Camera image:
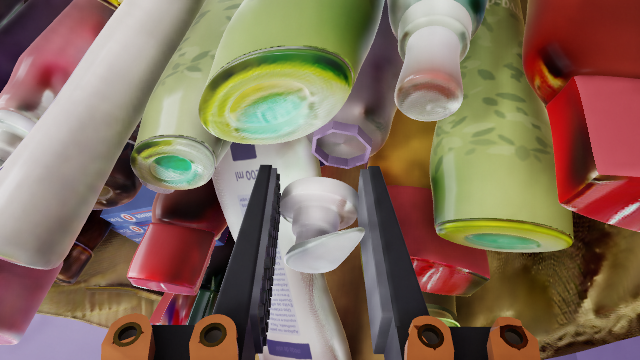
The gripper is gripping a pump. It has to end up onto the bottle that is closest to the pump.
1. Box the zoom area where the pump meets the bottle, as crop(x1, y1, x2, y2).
crop(240, 110, 450, 320)
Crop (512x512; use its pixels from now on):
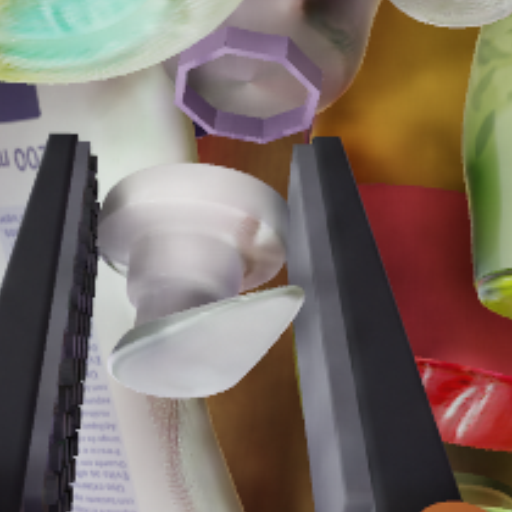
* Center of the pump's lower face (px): x=197, y=213
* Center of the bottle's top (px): x=245, y=97
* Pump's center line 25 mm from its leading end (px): x=184, y=355
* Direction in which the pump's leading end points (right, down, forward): [0.07, -0.81, 0.57]
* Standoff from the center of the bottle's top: 22.7 mm
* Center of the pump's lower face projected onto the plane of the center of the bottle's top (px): x=217, y=105
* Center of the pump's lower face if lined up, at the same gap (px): x=226, y=207
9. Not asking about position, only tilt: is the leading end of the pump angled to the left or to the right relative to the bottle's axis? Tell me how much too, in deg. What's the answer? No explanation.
Left, 5 deg
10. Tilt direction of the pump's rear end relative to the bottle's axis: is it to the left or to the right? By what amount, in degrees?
Right, 5 deg
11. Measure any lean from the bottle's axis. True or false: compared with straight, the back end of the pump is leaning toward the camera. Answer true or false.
true
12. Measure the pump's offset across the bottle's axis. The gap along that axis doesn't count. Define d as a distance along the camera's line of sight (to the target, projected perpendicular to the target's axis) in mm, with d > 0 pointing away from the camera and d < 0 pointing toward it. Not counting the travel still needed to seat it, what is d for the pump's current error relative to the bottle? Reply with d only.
3.4
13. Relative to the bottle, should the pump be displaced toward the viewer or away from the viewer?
Toward the viewer
